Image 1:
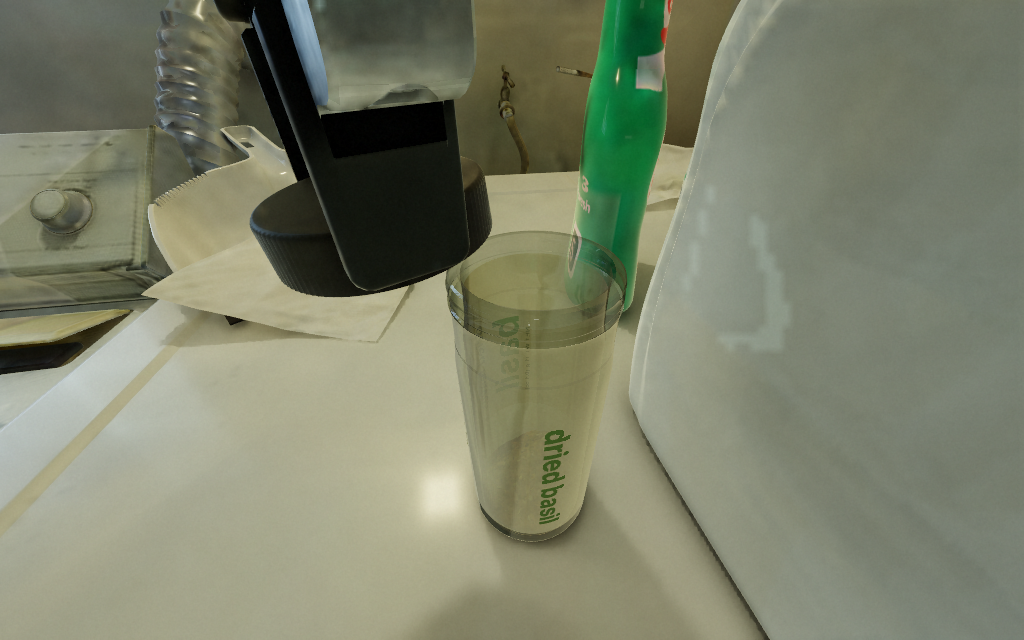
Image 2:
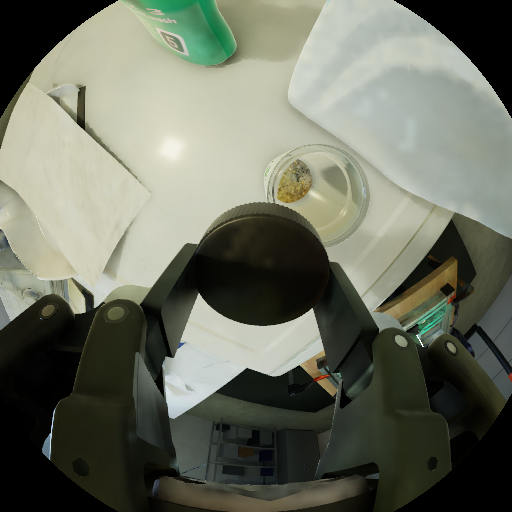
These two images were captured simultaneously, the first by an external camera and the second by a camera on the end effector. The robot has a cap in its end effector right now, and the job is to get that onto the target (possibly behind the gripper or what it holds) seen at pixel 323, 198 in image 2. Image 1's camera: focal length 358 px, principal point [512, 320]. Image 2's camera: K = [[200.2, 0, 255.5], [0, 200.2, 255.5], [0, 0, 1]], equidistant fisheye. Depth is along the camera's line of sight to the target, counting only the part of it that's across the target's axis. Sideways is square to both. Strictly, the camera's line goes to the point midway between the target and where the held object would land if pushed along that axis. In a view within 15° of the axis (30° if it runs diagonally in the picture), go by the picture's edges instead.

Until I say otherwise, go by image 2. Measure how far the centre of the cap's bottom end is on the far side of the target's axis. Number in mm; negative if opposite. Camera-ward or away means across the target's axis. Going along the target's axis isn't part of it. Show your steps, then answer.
Image 2: leading end at [261, 262], target at [323, 198]
Image 1: leading end at [390, 237], target at [535, 264]
Let g be the gap along the axis, d the offset away from image 2's camera, and s the offset to the right in image 2
s ≈ -34.2 mm
In image 2 it looks -8.4 mm out along the axis: 0.34 g + 0.75 d + 0.56 s = -8.4
In image 1 it looks 6.0 mm out along the axis: 0.88 g - 0.44 d - 0.15 s = 6.0
Solving: g = 6.6 mm, d = 11.3 mm
Answer: 11.3
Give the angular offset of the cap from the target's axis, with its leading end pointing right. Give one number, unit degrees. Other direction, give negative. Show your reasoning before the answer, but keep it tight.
Leading end at [261, 262]
10 mm back along its center line: [260, 277]
If it were straight, that would be at [261, 275]
The difference has a component of 1.9 px left
At about 2.65 px/mm, that's 1.9 / 2.65 = 0.7 mm
Its rear end leans asin(0.7 / 10) = 4° that way, so its leading end points right
Answer: 4
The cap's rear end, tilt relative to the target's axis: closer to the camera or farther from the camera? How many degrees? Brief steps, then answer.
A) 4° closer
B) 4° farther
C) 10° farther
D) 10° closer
Leading end at [261, 262]
10 mm back along its center line: [260, 277]
If it were straight, that would be at [261, 275]
The difference has a component of 1.7 px farther from the camera
At about 2.41 px/mm, that's 1.7 / 2.41 = 0.7 mm
Its rear end leans asin(0.7 / 10) = 4° that way, so its leading end points closer to the camera
Answer: B
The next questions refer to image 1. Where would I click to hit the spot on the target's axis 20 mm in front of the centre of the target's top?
[537, 183]
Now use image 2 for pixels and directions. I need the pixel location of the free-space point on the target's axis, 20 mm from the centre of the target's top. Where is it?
[341, 210]
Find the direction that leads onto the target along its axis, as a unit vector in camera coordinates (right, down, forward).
[0.02, -0.44, 0.90]
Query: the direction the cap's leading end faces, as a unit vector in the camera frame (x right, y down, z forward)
[0.05, -0.52, 0.85]
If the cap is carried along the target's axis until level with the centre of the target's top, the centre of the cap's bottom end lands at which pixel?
[261, 255]
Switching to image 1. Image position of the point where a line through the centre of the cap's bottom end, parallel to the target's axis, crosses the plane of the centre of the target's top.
[395, 262]
